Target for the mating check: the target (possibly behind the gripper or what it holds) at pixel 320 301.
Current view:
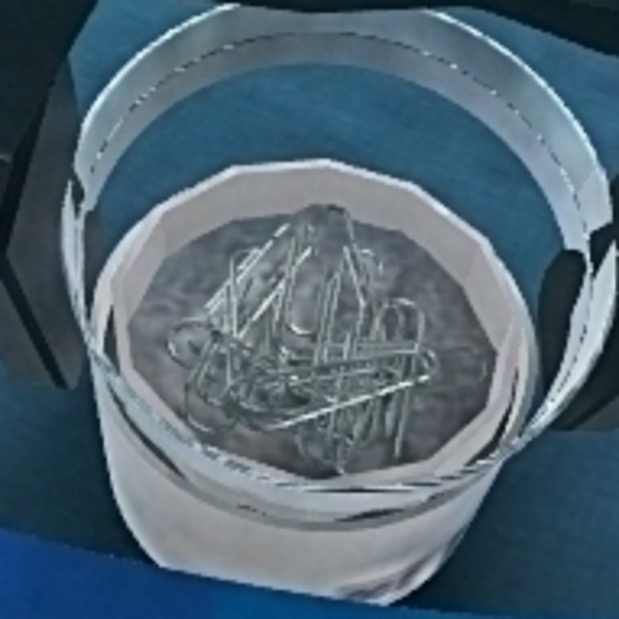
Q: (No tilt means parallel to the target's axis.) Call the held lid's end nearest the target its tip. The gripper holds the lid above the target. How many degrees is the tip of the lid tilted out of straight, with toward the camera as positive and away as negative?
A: -15°
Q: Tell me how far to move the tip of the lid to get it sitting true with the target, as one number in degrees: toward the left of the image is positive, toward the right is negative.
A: -2°
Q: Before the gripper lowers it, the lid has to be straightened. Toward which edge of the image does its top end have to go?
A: Left
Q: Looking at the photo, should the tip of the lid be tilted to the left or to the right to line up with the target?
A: To the right.
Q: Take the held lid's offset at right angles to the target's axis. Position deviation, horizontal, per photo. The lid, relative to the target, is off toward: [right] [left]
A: Right
